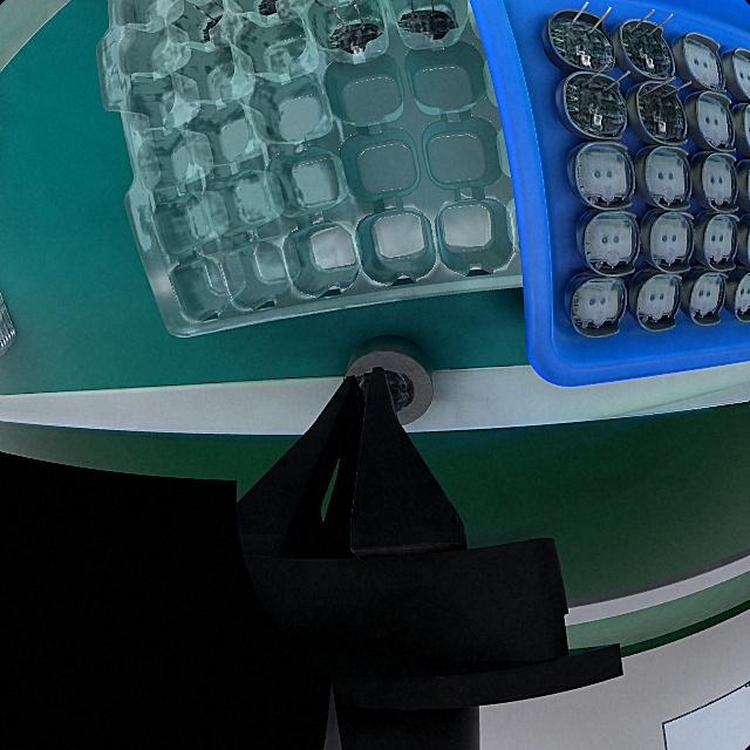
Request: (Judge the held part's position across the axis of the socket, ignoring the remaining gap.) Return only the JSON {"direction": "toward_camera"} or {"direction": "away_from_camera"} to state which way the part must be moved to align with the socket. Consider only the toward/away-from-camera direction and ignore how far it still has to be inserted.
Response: {"direction": "away_from_camera"}
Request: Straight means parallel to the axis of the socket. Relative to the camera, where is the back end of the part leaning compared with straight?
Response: Toward the camera
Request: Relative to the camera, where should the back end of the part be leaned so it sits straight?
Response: Away from the camera
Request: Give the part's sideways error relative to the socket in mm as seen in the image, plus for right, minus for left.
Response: -3.8 mm
